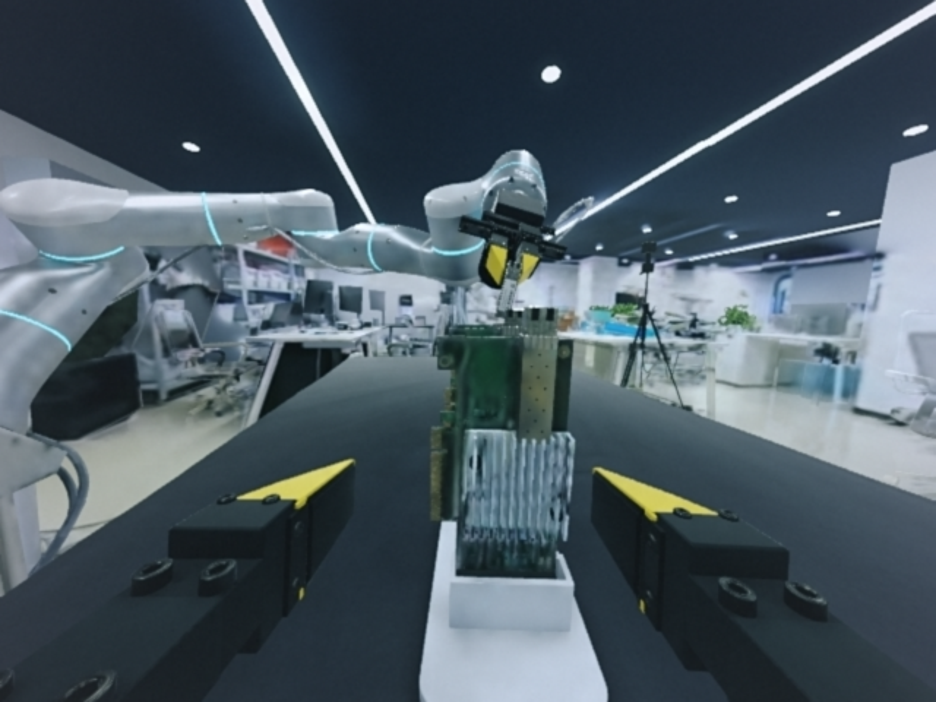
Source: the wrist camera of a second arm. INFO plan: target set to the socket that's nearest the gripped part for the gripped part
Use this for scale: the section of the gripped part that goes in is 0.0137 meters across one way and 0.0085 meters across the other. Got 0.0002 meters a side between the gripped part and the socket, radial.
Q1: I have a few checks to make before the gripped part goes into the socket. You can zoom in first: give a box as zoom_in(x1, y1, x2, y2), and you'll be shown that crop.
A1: zoom_in(420, 250, 570, 400)
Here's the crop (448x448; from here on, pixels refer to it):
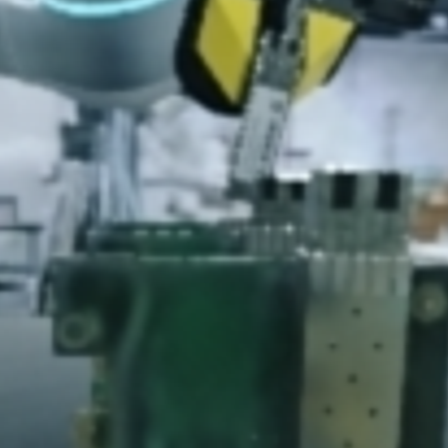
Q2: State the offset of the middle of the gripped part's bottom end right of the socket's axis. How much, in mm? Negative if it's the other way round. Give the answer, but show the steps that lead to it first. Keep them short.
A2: Leading end at (242,203), socket at (243,217)
Gap along the axis ≈ 4.4 mm
Pushed straight in, it lands at (242,217)
Its miss has a component of 1.7 px left
Scale that way ≈ 3.11 px/mm
Offset = 1.7 / 3.11 = 0.5 mm
So: -0.5
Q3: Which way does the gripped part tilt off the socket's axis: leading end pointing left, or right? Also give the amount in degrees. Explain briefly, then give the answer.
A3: Leading end at (242,203)
50 mm back along its center line: (278,60)
If it were straight, that would be at (248,45)
The difference has a component of 31.6 px right
At about 3.12 px/mm, that's 31.6 / 3.12 = 10.1 mm
Its back end leans asin(10.1 / 50) = 12° that way, so its leading end points left
So: Left, 12°
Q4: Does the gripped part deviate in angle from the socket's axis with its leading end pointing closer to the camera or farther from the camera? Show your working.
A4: If it were straight, the gripped part would be seen about 89° from end-on
It's seen about 104° from end-on
Its back end leans 104 - 89 = 15° farther from the camera, so its leading end points closer to the camera
So: Closer
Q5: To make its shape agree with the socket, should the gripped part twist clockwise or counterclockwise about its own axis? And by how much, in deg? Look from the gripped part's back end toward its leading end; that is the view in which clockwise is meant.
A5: Unclear from this view: probably between 10° clockwise and 38° counterclockwise. A closer look or another angle would help.
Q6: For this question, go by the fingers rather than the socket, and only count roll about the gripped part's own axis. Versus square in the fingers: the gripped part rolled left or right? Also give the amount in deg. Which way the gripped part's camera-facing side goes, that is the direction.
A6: Unclear from this view: somewhere between 16° left and 32° right. A closer look or another angle would help.
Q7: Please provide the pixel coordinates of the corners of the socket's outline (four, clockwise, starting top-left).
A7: (220,216), (263,217), (267,218), (223,217)
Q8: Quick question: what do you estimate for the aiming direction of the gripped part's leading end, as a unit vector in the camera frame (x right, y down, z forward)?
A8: [-0.25, 0.96, -0.12]
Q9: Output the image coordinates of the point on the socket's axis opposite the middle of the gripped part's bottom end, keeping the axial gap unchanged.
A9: (244,203)
